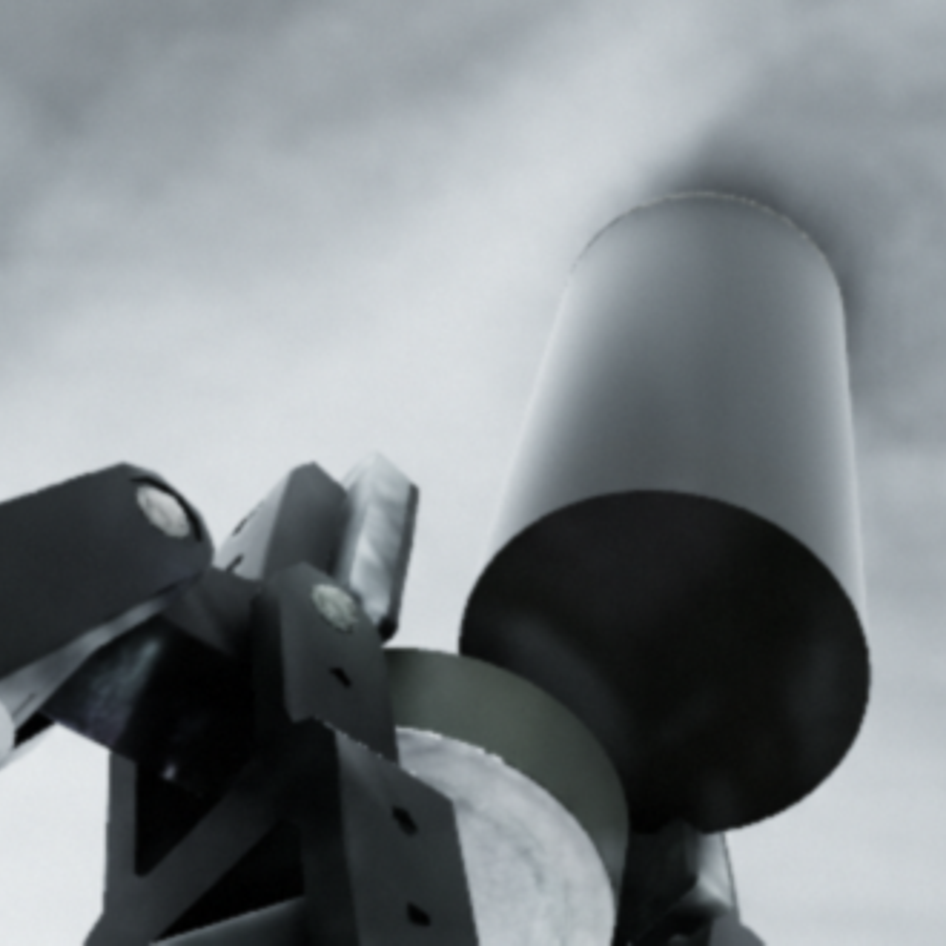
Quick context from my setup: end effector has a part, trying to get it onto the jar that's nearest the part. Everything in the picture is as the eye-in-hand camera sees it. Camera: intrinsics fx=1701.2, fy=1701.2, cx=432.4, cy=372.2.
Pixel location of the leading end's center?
(432, 805)
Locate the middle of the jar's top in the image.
(659, 671)
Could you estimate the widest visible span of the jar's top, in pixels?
414
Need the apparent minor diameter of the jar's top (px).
340
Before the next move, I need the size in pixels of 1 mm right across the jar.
10.3
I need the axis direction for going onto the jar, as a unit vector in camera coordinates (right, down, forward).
[0.18, -0.41, 0.89]
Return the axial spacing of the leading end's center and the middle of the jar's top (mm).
3.0
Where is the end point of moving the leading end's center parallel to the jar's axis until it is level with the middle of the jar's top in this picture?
(437, 786)
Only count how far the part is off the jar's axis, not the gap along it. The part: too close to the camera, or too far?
Too far
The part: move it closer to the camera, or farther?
Closer
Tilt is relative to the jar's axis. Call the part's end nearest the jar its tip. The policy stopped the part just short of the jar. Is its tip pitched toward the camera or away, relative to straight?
Its tip is pitched toward the camera.
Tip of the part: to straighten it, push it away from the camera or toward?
Away
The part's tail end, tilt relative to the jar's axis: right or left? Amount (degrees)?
1° left
